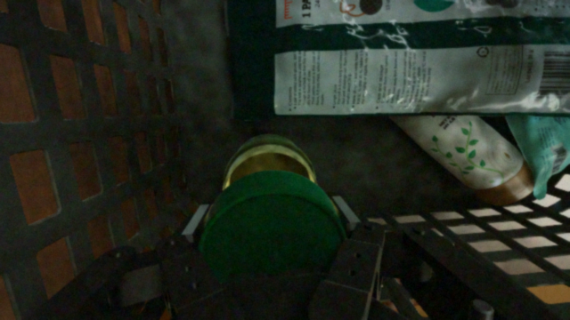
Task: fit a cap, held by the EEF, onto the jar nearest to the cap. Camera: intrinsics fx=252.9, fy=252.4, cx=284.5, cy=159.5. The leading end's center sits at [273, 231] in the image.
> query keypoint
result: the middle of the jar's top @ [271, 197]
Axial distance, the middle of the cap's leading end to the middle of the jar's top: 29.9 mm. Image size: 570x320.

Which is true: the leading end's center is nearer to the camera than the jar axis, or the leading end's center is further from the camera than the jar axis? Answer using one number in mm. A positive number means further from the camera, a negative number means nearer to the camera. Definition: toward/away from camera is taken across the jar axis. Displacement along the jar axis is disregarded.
8

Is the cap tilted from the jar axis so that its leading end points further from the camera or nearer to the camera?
nearer

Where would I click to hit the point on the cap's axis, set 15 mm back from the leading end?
[274, 249]

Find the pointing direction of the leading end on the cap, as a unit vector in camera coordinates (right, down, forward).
[-0.07, -0.27, 0.96]

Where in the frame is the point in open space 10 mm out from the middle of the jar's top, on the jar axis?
[271, 203]

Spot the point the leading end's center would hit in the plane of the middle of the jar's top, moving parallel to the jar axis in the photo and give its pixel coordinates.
[271, 209]
